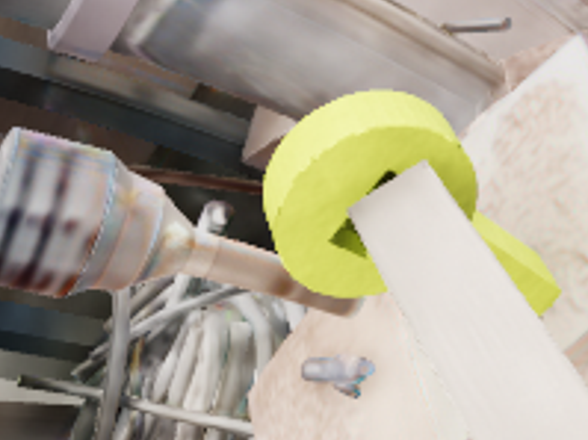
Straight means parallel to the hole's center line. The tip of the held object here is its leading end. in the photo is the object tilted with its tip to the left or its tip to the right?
left
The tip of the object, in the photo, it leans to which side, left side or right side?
left
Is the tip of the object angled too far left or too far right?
Too far left
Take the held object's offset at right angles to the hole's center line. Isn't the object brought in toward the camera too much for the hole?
Yes
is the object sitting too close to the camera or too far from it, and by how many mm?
too close to the camera, 6 mm
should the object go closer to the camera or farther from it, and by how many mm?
farther from the camera, 6 mm
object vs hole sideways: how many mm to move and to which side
7 mm, left
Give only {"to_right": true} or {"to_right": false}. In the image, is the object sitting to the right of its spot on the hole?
{"to_right": true}
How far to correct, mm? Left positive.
7 mm
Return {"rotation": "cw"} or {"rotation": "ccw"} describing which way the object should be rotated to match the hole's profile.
{"rotation": "ccw"}
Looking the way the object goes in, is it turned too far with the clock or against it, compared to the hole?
With it
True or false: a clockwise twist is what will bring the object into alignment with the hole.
False
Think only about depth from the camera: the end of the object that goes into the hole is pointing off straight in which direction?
Away from the camera
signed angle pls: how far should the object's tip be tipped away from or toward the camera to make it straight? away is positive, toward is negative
-3°
